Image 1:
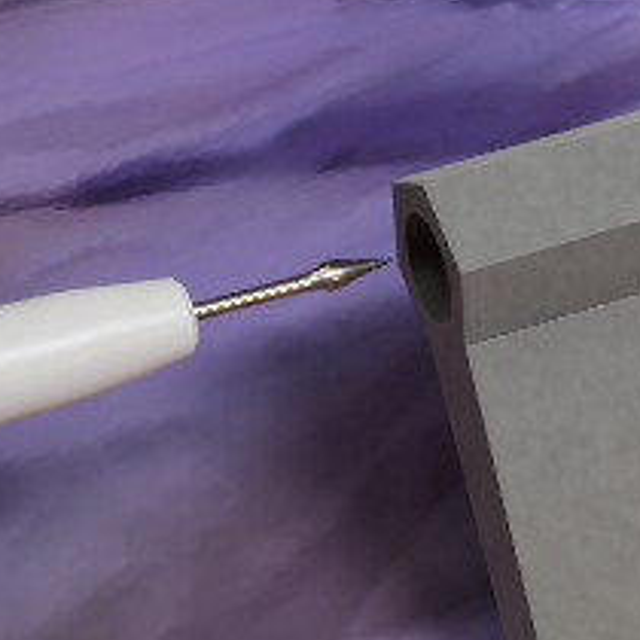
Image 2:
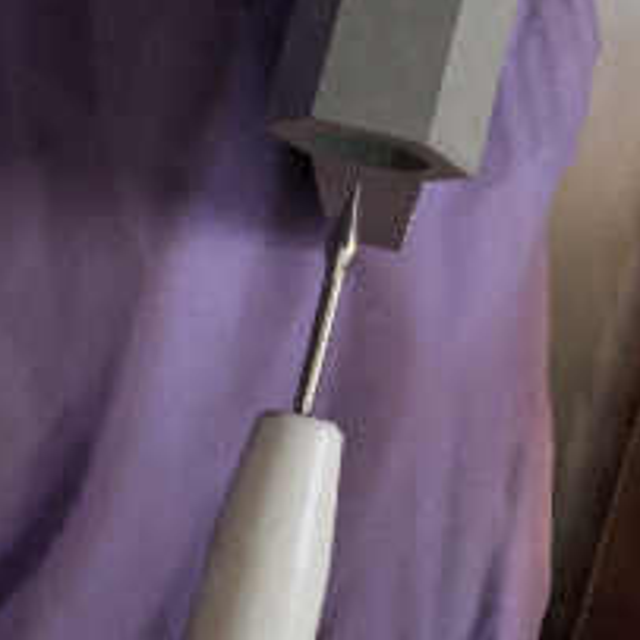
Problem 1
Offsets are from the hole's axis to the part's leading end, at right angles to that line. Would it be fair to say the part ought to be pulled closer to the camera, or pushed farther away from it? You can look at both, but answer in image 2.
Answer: pushed
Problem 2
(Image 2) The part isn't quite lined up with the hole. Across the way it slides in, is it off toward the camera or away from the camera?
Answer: toward
